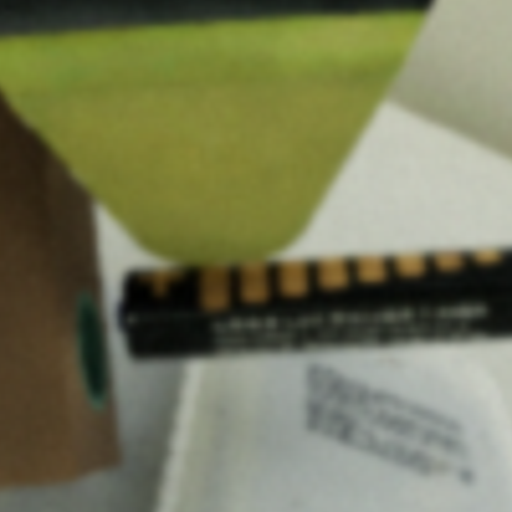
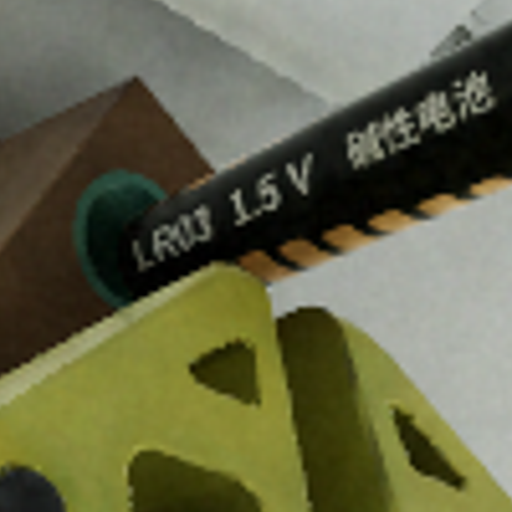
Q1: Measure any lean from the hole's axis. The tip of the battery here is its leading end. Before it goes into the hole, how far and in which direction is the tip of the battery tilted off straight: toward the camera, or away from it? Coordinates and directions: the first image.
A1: 4° toward the camera

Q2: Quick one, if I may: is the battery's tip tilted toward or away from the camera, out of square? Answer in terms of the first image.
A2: Toward

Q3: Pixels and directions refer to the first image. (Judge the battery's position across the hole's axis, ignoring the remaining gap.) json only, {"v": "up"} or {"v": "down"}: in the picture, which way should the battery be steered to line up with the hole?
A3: {"v": "down"}

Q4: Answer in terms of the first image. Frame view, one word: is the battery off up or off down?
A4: up

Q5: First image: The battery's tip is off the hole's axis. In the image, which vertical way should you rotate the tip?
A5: Down

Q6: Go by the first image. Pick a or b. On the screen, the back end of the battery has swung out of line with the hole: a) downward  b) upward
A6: a

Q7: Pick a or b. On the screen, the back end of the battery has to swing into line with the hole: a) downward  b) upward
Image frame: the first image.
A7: b

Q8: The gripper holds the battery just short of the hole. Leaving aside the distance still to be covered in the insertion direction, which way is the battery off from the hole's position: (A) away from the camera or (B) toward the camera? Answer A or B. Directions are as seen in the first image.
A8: B

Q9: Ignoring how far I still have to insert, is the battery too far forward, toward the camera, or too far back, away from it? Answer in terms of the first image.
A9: It's too far forward.

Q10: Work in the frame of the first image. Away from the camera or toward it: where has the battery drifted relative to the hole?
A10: Toward it
